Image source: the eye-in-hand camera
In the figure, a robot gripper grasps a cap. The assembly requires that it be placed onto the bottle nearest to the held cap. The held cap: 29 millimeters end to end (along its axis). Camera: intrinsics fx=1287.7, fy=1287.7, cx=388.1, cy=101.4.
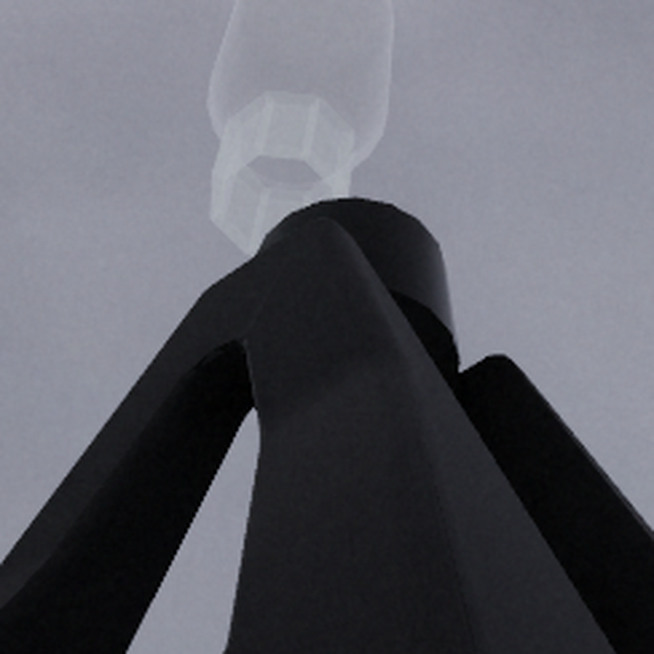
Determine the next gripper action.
Tilt the cap's rear end 4° to the left, pivoting on its leading end. Shift the cap 7.7 mm to the left and 2.6 mm toward the viewer. Then push it straight on.
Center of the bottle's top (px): [277, 203]
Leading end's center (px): [348, 278]
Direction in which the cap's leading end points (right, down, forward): [-0.04, -0.47, 0.88]
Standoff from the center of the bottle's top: 6.8 mm
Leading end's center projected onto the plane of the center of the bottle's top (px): [353, 236]
